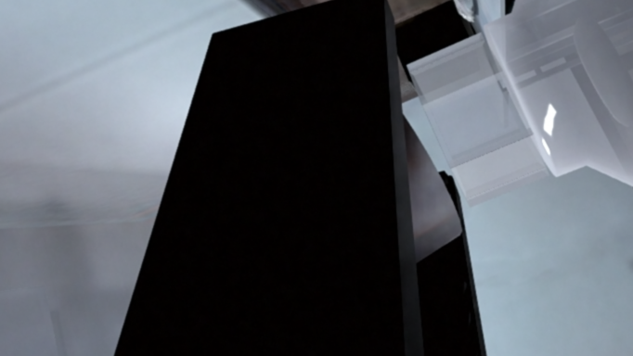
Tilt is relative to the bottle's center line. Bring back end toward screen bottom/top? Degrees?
Toward screen top, 8°
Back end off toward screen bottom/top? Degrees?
Toward screen bottom, 8°
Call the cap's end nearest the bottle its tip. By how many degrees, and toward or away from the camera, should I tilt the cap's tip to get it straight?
14 degrees, toward the camera.
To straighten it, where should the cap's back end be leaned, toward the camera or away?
It should be leaned away from the camera.
